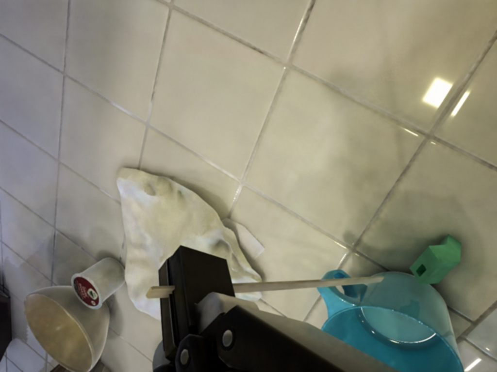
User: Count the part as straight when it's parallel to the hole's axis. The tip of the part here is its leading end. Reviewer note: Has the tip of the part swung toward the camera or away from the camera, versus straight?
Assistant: The tip has swung 26.0° away from the camera.

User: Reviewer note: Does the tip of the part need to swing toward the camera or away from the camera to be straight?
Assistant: The tip needs to swing 26.0° toward the camera.

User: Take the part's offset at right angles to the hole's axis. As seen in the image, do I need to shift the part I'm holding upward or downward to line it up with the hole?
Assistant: upward

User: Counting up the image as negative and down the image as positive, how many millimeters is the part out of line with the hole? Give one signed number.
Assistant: +2.9 mm
